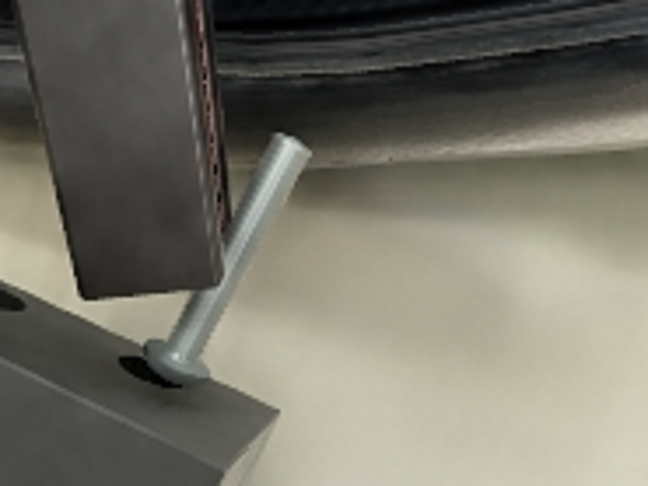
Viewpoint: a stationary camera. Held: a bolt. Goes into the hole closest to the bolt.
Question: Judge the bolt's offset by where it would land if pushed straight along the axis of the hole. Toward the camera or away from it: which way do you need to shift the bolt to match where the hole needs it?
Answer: Away

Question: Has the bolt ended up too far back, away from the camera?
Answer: No

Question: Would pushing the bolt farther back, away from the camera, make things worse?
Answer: No

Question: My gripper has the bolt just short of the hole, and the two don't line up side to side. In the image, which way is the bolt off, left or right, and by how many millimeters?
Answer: Right, 3 mm

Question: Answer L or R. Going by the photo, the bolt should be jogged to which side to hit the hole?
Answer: L

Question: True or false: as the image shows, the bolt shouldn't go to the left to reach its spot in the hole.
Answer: False

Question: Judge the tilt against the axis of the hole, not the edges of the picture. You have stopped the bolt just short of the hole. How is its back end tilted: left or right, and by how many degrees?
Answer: Right, 7°

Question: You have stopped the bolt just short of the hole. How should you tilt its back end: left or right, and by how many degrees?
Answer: Left, 7°

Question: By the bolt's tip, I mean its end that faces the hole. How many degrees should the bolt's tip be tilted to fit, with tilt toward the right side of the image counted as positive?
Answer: 7°
